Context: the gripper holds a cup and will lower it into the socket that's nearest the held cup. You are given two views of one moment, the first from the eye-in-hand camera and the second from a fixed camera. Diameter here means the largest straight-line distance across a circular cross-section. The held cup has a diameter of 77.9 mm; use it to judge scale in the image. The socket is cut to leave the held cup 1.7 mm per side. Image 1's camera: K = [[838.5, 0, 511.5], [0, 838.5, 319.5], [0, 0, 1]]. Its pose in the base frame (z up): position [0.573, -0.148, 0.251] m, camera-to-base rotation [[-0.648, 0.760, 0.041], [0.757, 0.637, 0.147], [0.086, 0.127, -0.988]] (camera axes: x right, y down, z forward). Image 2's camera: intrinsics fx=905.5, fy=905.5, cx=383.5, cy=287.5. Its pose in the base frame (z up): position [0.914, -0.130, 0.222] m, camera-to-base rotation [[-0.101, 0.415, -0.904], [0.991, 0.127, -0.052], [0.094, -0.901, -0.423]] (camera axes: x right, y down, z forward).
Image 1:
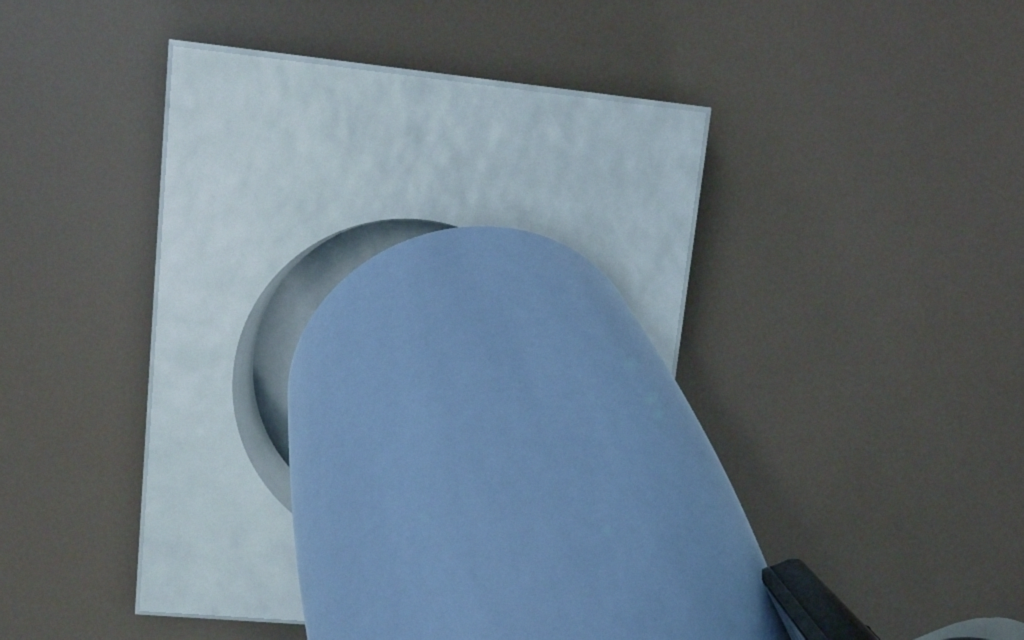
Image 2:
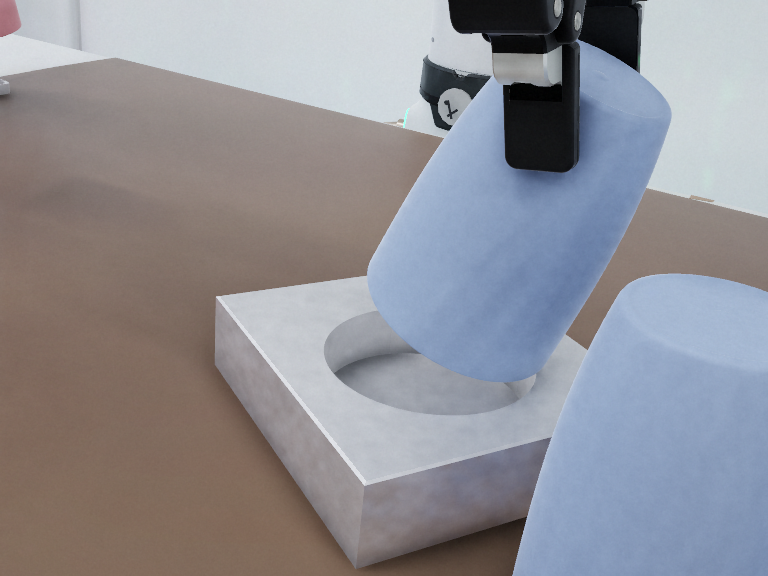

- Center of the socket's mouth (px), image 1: [407, 390]
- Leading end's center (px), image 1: [470, 390]
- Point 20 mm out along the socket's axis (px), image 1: [403, 410]
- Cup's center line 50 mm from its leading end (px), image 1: [520, 547]
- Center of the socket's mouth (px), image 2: [430, 356]
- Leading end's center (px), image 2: [459, 307]
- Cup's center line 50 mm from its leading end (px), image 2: [520, 207]
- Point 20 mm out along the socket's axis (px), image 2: [436, 309]
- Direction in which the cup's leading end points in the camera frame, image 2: [-0.39, 0.73, 0.57]
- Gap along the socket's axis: 16 mm
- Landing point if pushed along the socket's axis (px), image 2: [454, 344]
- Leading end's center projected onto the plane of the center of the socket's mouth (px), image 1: [468, 376]
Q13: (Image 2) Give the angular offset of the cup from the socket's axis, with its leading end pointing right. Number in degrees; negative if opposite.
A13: -19
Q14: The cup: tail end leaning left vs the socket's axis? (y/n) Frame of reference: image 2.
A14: No
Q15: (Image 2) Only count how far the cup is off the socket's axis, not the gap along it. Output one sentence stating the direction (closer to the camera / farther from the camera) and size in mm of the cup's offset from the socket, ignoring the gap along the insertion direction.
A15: The cup is 12 mm farther from the camera.
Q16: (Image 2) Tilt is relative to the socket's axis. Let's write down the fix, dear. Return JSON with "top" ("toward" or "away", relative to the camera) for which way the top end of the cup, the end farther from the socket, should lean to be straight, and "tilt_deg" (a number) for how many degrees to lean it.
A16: {"top": "away", "tilt_deg": 10}
